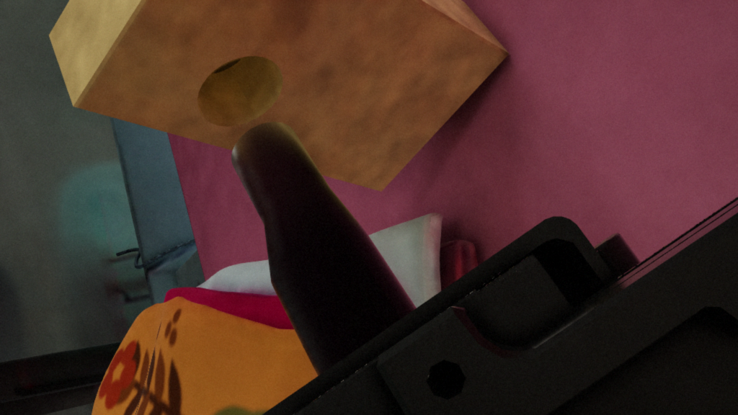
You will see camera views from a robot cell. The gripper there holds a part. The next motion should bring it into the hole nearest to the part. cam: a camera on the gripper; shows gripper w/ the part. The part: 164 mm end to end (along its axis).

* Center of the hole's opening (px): (240, 92)
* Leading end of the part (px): (263, 148)
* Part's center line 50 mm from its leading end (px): (342, 296)
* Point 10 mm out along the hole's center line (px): (254, 117)
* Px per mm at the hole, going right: 3.8
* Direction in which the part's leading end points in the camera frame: [-0.42, -0.68, 0.60]
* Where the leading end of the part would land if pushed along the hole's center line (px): (236, 96)
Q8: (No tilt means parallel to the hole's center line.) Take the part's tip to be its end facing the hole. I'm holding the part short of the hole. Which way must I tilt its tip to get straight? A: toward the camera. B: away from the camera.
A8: A
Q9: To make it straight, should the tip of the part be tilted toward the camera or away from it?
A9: The tip should be tilted 5° toward the camera.
